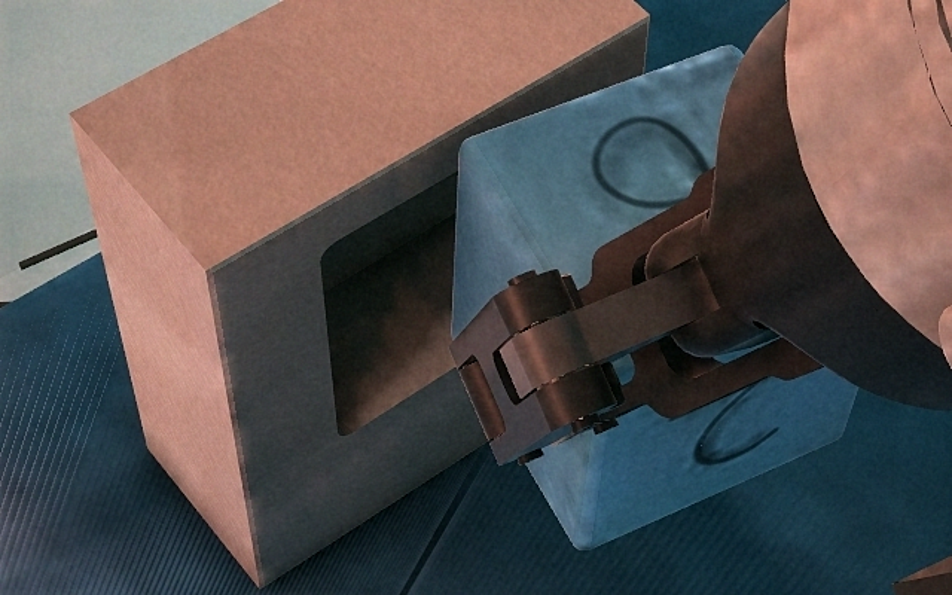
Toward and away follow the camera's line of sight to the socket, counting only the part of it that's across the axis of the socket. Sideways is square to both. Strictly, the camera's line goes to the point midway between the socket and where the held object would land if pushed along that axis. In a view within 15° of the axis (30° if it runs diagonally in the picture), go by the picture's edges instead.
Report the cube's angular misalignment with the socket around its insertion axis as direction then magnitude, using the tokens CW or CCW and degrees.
CW 1.6
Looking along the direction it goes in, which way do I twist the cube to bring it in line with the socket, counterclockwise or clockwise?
Twist it 1.6° counterclockwise.
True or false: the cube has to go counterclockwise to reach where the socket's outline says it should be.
True.
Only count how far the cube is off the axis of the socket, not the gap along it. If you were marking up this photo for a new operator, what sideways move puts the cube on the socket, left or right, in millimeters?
Left, 34 mm
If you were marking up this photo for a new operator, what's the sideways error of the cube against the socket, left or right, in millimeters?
Right, 34 mm
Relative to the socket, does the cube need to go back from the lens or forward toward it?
Back from the lens, 2 mm.
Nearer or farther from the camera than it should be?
nearer
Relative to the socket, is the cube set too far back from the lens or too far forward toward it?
Too far forward toward the lens, 2 mm.
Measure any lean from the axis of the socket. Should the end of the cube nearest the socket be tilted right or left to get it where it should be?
left
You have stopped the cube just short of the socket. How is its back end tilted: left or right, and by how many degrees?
Left, 9.7°
